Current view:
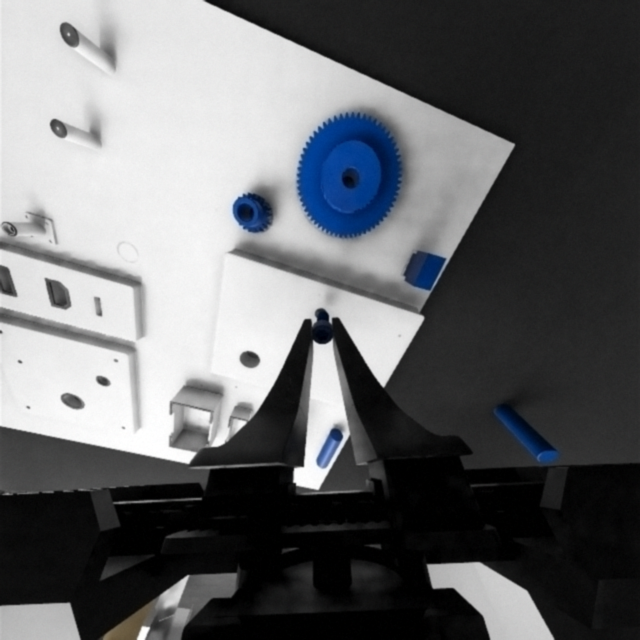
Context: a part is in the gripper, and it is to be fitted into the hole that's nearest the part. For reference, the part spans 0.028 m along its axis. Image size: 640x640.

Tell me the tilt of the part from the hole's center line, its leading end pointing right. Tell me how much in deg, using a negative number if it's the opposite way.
1

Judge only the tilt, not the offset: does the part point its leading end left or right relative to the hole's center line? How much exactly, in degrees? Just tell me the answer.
Right, 1°

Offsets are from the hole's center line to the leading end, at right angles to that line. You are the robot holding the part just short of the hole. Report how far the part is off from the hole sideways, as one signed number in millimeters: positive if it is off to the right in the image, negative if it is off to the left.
+1.7 mm

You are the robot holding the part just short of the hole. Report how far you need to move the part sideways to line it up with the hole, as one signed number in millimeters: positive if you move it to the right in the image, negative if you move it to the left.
-1.7 mm
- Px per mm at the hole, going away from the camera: 1.2
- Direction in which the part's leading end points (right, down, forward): [0.04, -0.40, 0.91]

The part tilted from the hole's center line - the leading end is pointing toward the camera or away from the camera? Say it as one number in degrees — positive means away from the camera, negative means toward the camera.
0

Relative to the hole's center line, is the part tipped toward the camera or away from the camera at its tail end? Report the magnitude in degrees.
0°
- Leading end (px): (323,316)

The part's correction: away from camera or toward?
Away from the camera.

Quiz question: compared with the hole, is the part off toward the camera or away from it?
Toward it
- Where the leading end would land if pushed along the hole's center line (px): (323,311)
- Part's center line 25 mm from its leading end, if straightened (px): (323,332)
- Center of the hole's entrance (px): (320,313)
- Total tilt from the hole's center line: 1°
